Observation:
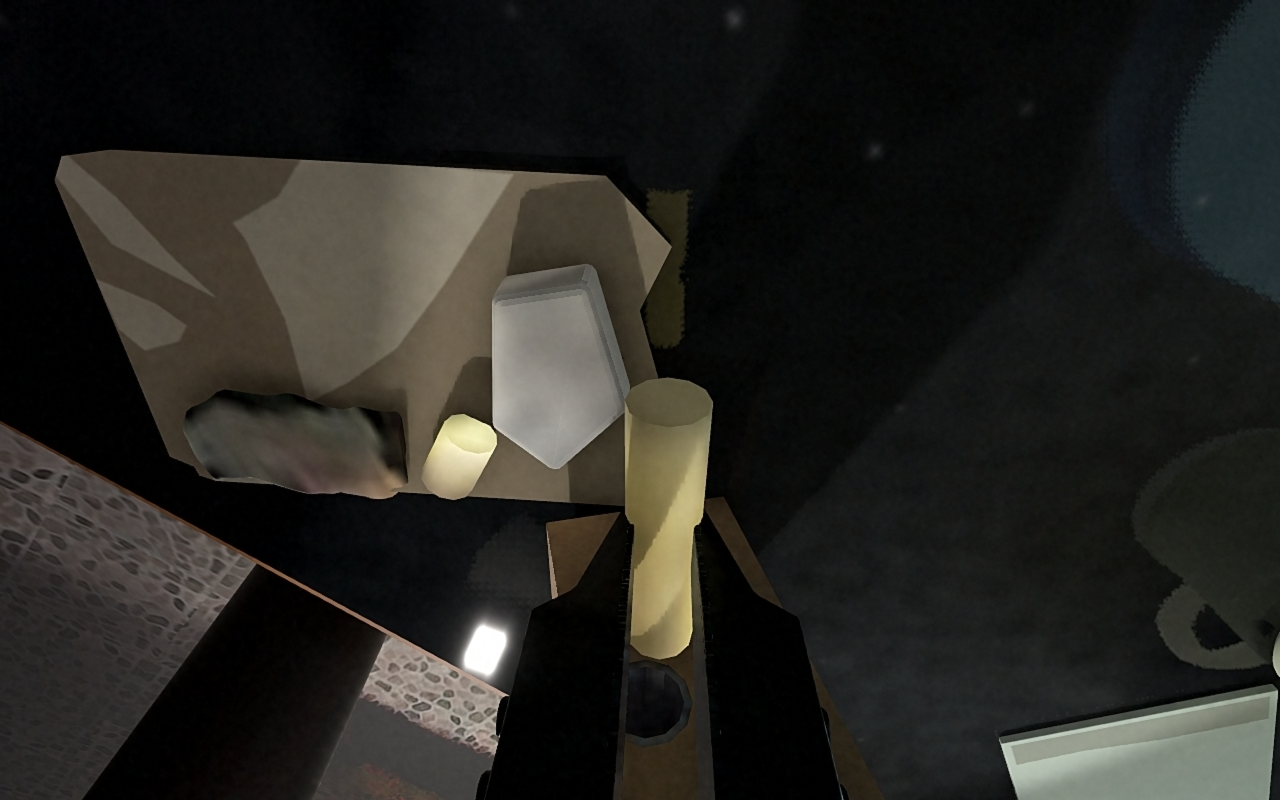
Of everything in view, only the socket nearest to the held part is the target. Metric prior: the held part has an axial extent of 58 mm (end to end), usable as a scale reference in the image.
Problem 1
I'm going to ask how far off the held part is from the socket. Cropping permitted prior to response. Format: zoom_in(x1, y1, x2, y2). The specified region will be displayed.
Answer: zoom_in(390, 340, 850, 800)
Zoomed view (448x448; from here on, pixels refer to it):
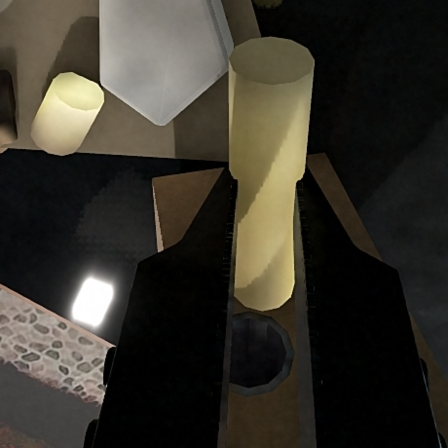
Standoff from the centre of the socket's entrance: 20.9 mm
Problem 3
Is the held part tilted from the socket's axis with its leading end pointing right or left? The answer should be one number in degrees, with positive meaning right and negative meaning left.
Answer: 1
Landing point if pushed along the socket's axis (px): (258, 340)
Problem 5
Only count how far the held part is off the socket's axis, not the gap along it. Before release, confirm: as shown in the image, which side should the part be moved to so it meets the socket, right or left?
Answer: Left
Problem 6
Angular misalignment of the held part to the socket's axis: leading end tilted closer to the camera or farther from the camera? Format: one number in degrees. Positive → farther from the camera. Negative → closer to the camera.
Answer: 2
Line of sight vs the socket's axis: 32 degrees
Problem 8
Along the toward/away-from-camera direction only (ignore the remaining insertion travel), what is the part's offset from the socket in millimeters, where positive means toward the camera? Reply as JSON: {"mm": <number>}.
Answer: {"mm": -3.0}
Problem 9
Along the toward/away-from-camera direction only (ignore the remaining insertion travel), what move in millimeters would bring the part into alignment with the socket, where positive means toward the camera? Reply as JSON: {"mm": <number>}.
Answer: {"mm": 3.0}
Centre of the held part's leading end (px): (262, 281)
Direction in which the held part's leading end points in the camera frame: [-0.01, 0.83, 0.56]
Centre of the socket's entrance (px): (249, 351)
